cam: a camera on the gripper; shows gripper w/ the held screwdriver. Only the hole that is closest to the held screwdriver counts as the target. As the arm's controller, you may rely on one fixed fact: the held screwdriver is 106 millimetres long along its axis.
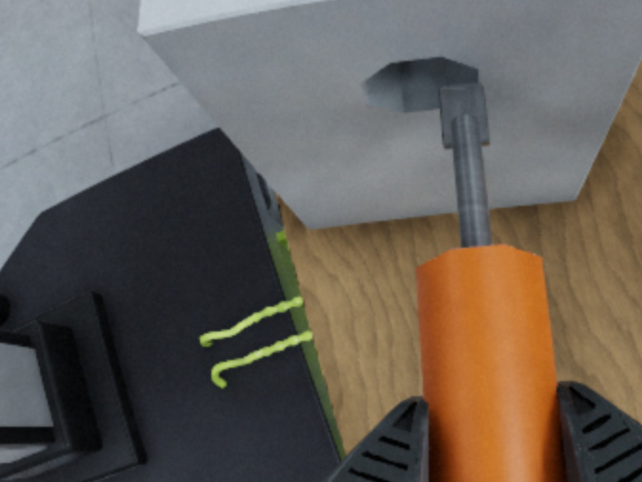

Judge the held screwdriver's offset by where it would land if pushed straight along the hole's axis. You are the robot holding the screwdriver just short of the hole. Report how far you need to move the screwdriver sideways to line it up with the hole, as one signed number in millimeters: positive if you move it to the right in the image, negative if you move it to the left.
-7.0 mm

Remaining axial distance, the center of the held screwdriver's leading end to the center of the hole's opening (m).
0.0017 m

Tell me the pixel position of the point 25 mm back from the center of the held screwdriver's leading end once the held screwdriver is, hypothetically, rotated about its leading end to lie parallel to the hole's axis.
[476, 218]

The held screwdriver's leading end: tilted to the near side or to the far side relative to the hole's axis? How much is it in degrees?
10.8° to the far side

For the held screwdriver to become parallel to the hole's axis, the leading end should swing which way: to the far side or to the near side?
Near side

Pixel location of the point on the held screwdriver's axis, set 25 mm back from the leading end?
[473, 208]

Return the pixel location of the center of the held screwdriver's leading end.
[460, 85]

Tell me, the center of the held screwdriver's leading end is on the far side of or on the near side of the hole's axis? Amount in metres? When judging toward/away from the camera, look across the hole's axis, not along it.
0.0023 m to the near side

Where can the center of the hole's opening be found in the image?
[421, 86]

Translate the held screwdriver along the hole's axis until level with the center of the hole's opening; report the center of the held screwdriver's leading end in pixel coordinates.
[459, 76]

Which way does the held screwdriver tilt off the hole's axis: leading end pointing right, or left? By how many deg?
1.3° right

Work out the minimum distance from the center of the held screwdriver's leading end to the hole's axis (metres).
0.0074
